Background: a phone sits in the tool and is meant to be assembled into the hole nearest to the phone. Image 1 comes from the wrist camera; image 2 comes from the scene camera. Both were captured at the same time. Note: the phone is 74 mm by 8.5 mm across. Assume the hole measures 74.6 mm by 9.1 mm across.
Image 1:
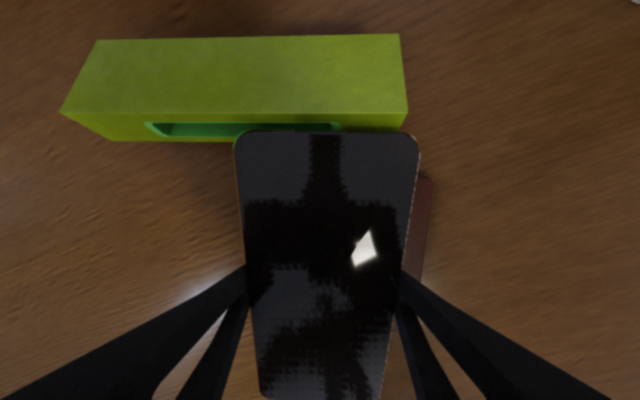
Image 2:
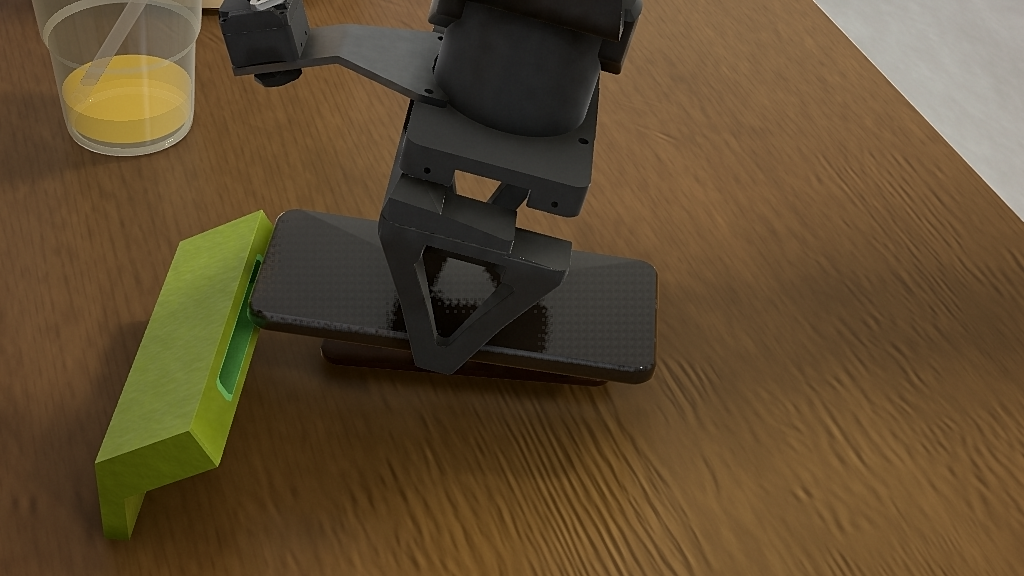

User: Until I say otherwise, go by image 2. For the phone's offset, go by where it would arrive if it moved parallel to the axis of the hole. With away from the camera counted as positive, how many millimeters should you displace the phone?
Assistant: -28.8 mm
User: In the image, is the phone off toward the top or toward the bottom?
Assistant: Top
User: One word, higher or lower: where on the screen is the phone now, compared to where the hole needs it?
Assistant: higher
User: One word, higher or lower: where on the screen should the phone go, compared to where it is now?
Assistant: lower
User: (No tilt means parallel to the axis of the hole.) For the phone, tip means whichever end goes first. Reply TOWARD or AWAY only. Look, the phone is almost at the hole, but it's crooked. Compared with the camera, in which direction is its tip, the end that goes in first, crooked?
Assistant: TOWARD
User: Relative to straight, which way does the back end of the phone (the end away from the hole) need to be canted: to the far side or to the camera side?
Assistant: Camera side
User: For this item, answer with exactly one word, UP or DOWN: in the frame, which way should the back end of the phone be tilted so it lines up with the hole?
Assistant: UP
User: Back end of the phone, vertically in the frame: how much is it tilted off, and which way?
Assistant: 29°, down
